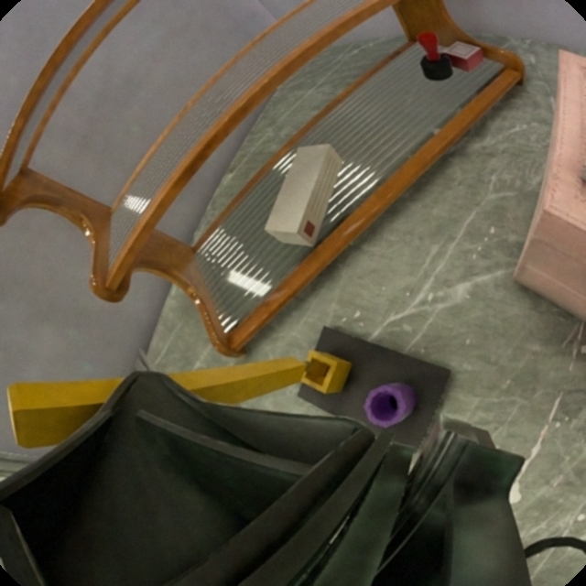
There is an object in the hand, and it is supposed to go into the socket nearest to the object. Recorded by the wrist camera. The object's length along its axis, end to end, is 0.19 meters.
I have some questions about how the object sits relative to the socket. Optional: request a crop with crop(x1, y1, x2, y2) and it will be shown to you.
crop(260, 320, 360, 420)
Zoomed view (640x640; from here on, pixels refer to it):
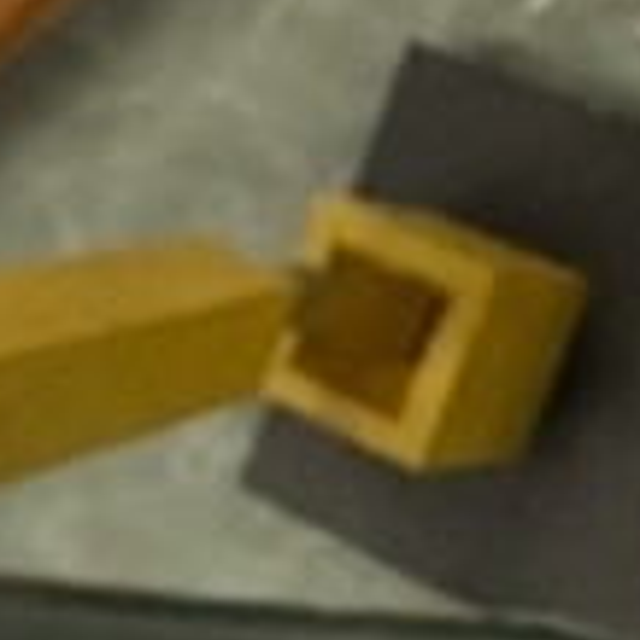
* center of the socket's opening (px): [367, 329]
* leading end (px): [312, 292]
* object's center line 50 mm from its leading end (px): [91, 351]
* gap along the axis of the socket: 2.7 mm
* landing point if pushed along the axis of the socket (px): [324, 293]
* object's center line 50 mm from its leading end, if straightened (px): [53, 265]
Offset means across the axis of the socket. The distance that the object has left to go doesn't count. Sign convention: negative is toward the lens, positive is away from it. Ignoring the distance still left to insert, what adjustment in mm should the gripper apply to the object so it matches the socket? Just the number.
-6.4
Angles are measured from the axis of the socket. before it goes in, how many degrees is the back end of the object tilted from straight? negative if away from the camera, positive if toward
+6°
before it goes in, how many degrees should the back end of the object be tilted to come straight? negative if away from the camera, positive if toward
-6°
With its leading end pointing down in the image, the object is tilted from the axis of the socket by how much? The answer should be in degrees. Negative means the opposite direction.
-9
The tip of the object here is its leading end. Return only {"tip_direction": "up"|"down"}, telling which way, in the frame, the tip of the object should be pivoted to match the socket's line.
{"tip_direction": "down"}
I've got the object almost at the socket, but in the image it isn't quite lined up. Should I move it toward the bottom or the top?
bottom
